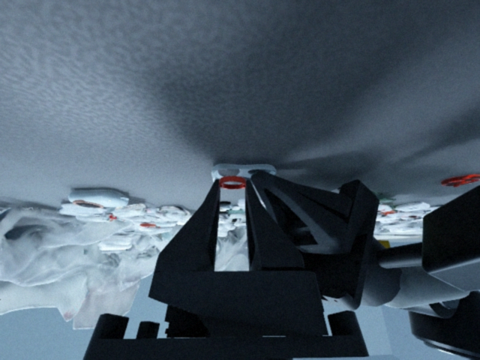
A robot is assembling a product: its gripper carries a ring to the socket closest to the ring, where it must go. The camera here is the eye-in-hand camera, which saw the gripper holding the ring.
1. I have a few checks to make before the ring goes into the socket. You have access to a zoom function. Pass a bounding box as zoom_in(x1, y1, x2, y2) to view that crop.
zoom_in(120, 90, 300, 270)
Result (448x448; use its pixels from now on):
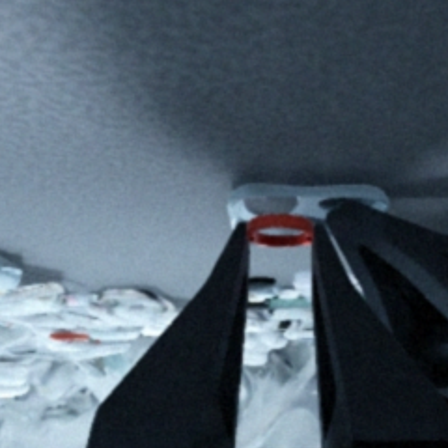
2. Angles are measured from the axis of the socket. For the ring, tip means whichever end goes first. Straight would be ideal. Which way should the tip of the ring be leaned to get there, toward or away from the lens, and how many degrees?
Away from the lens, 6°
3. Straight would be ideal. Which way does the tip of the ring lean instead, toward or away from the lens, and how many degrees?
Toward the lens, 6°
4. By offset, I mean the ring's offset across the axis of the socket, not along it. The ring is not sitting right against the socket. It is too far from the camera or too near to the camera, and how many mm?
Too near to the camera, by 9.0 mm.
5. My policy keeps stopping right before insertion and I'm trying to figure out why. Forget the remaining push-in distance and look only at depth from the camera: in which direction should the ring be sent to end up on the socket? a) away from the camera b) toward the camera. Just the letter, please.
a
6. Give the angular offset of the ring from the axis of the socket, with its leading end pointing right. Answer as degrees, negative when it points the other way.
1
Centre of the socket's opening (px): (306, 217)
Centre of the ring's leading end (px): (280, 226)
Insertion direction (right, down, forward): [-0.01, -0.93, 0.36]
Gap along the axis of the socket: 6.6 mm
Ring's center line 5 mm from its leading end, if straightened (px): (280, 240)
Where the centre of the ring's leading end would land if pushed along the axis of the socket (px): (280, 207)
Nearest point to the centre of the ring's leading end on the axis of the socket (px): (307, 235)
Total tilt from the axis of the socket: 6°
